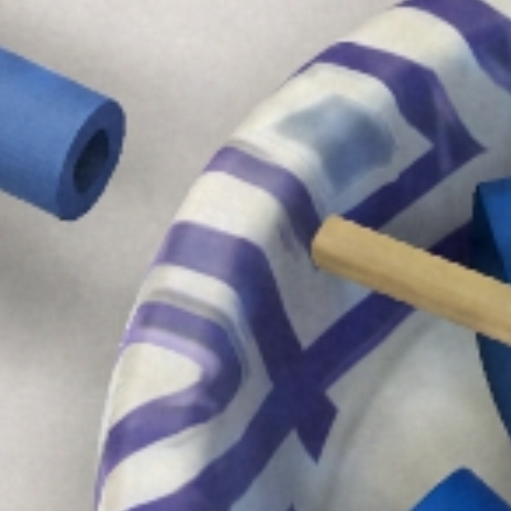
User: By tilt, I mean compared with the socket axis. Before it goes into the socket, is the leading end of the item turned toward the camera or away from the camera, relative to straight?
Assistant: away
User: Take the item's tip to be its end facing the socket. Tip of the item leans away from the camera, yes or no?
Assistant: Yes
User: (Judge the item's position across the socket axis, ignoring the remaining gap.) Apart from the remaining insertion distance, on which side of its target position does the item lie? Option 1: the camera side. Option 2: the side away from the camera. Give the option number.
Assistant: 1
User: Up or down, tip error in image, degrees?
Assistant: Down 3°
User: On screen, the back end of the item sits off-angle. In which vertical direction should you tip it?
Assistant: Down
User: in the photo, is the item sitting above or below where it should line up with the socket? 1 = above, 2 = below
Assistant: 1
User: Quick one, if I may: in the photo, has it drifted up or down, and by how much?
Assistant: Up, 3.1 mm
